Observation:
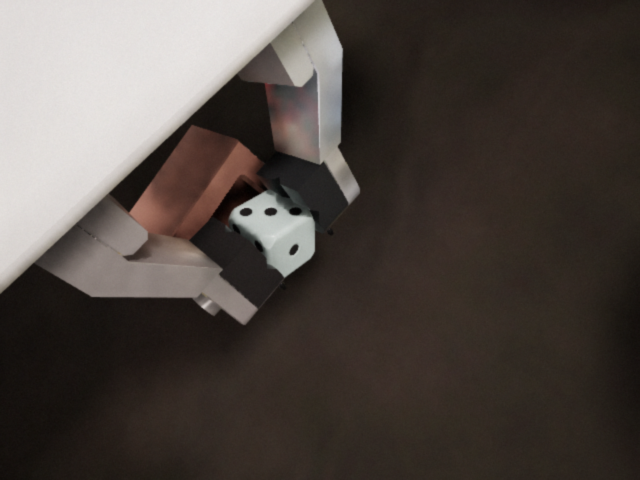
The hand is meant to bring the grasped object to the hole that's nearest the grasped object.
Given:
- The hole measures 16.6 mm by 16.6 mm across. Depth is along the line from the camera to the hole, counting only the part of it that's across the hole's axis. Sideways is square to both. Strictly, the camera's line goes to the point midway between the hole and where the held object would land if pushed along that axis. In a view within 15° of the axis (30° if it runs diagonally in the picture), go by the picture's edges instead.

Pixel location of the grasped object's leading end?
[253, 221]

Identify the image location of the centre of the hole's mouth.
[245, 214]

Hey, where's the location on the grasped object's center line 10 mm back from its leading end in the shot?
[278, 239]

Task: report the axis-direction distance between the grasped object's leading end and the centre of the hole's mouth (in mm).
5

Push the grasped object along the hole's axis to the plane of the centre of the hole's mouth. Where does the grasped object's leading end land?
[243, 215]

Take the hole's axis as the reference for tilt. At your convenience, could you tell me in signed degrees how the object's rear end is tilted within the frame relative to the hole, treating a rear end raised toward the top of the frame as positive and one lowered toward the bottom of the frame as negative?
-4°

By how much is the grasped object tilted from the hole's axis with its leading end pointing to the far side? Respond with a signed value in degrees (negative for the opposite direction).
-14

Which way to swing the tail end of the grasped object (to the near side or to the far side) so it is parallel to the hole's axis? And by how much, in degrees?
14° to the near side

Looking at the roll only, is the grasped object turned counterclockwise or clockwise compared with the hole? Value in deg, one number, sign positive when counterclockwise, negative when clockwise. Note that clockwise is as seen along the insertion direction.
-33

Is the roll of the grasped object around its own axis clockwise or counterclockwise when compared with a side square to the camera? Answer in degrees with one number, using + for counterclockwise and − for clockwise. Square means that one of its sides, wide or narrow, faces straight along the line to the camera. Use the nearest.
-34

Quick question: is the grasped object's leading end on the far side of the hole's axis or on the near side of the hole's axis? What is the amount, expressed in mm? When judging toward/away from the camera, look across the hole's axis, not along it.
0 mm

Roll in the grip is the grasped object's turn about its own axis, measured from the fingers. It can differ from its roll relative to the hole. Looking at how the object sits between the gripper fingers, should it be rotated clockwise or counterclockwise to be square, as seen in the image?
Counterclockwise

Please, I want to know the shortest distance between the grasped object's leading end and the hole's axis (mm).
1
